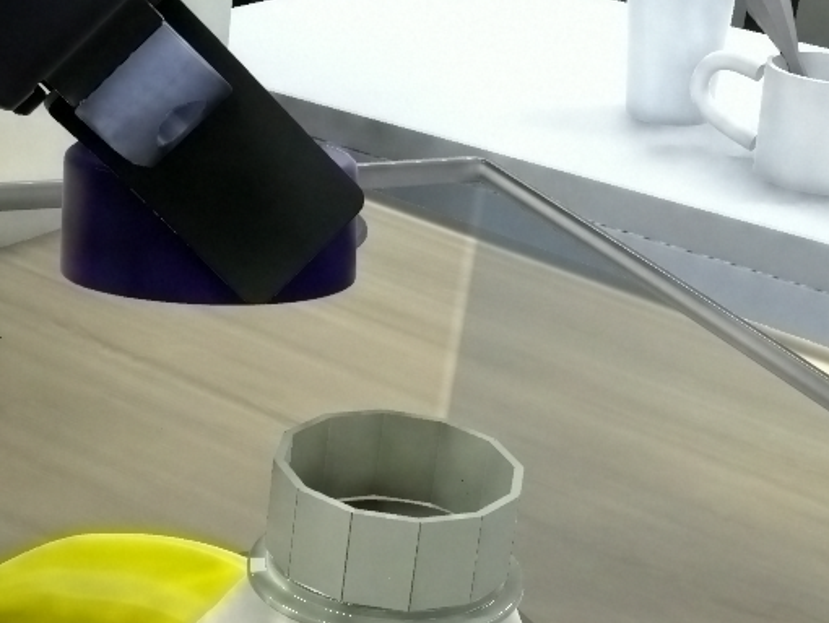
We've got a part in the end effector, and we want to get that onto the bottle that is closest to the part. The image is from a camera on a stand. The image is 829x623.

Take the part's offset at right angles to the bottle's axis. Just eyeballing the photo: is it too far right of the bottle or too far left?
It's too far left.
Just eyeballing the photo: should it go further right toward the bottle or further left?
It should go further right.
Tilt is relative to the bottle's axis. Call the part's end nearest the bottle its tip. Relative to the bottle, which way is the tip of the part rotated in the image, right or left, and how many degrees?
Right, 3 degrees
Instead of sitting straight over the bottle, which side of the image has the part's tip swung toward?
Right
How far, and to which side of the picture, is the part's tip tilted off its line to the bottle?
3° to the right
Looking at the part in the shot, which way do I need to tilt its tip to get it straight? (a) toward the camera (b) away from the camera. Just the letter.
b
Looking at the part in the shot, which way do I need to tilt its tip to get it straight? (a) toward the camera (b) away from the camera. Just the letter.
b
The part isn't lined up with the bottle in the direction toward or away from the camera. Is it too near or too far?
Too far
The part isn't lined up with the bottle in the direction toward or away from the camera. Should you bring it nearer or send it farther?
Nearer
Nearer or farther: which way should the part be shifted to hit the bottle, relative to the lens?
Nearer
